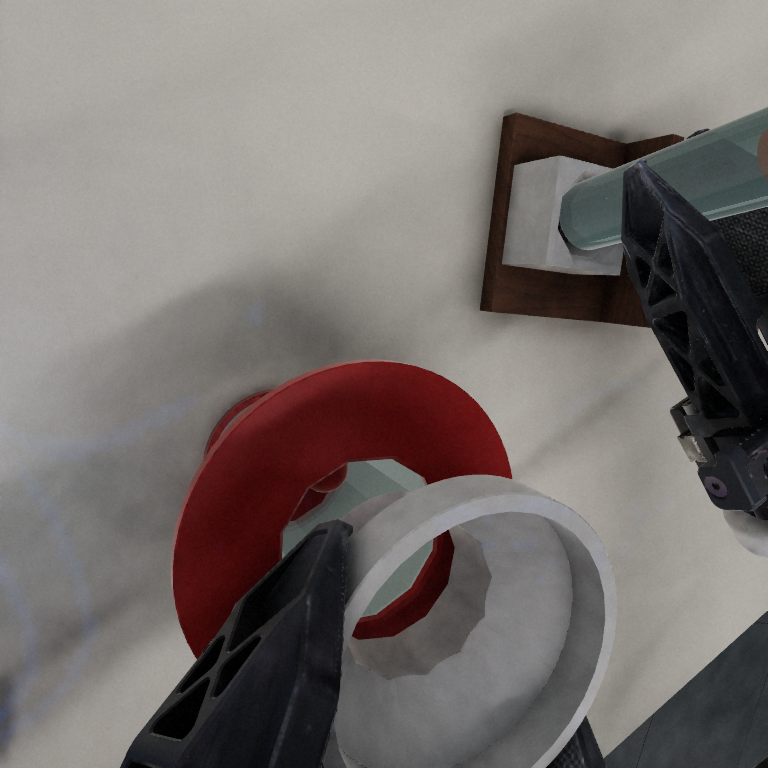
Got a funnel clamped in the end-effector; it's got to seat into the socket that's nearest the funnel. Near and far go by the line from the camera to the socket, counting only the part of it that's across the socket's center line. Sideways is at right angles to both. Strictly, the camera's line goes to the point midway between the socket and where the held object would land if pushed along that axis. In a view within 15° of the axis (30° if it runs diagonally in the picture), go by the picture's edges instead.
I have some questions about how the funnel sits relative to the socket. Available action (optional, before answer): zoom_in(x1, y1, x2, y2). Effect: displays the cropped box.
zoom_in(190, 380, 560, 750)
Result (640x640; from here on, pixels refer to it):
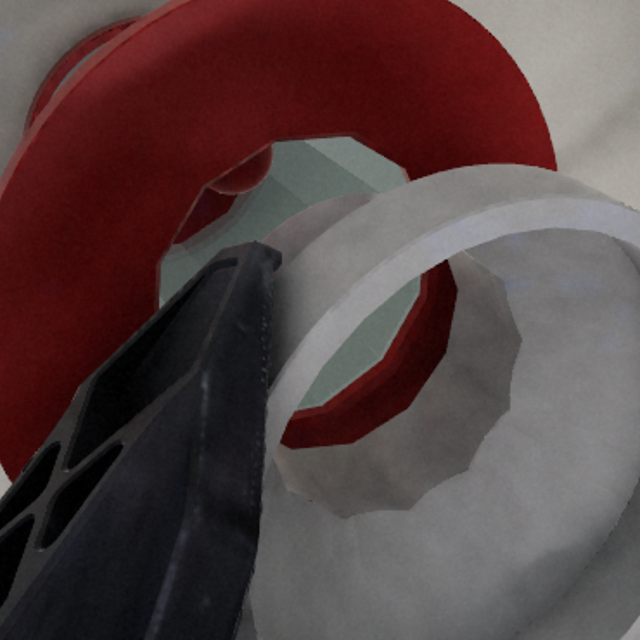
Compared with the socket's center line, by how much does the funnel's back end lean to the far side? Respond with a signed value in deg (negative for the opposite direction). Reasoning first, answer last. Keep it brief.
If it were straight, the funnel would be seen about 38° from end-on
It's seen about 37° from end-on
Its back end leans 38 - 37 = 1° to the near side, so its leading end points to the far side
Answer: -1
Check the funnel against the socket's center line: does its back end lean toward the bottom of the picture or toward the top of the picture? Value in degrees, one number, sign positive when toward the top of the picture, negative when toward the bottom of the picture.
-1
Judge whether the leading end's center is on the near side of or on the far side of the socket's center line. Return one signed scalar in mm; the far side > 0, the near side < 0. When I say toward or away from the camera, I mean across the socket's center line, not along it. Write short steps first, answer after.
Leading end at (343, 326), socket at (305, 286)
Gap along the axis ≈ 7.5 mm
Pushed straight in, it lands at (319, 302)
Its miss has a component of 21.4 px to the far side
Scale that way ≈ 5.8 px/mm
Offset = 21.4 / 5.8 = 3.7 mm
Answer: 3.7
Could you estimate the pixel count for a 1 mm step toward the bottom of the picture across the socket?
7.3
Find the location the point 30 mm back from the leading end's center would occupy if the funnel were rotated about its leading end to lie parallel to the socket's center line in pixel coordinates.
(467, 445)
